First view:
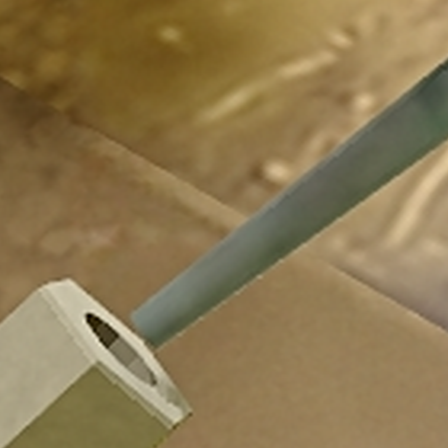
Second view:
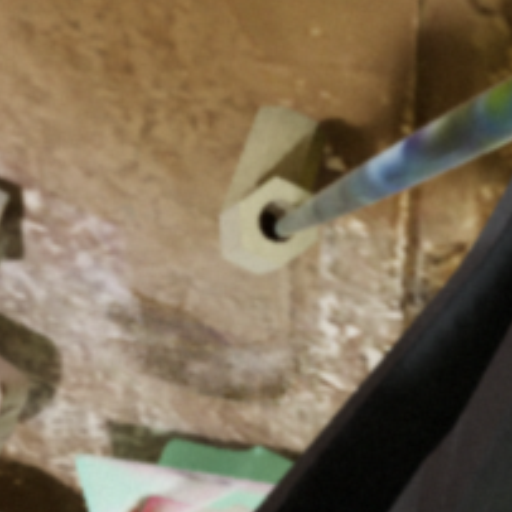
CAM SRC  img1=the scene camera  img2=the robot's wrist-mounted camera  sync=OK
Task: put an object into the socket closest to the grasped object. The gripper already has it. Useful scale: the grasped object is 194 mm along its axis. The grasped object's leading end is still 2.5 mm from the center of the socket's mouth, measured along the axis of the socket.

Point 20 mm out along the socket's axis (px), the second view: [297, 211]
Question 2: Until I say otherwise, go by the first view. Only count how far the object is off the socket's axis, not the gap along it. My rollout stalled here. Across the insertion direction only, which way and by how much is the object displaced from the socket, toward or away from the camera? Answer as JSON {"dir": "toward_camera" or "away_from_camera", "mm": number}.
{"dir": "toward_camera", "mm": 1.6}
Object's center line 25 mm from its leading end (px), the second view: [318, 210]
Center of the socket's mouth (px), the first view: [121, 349]
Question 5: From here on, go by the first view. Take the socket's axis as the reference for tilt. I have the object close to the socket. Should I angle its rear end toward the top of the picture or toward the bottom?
Top
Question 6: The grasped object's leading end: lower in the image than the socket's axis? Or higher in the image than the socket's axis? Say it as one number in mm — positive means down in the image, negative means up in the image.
0.2
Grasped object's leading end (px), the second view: [283, 227]
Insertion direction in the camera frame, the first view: [-0.73, 0.68, 0.01]
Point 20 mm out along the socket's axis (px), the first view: [305, 178]
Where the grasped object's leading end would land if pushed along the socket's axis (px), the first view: [120, 354]
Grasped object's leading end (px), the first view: [143, 332]
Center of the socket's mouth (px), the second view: [279, 220]
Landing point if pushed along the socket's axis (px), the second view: [281, 228]
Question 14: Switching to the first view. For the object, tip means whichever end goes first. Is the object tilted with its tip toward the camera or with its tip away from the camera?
It's tilted 2° with its tip toward the camera.
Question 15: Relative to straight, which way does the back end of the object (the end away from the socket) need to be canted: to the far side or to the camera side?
Camera side
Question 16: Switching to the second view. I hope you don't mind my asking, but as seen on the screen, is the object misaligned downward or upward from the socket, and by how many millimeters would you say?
Downward, 1.5 mm
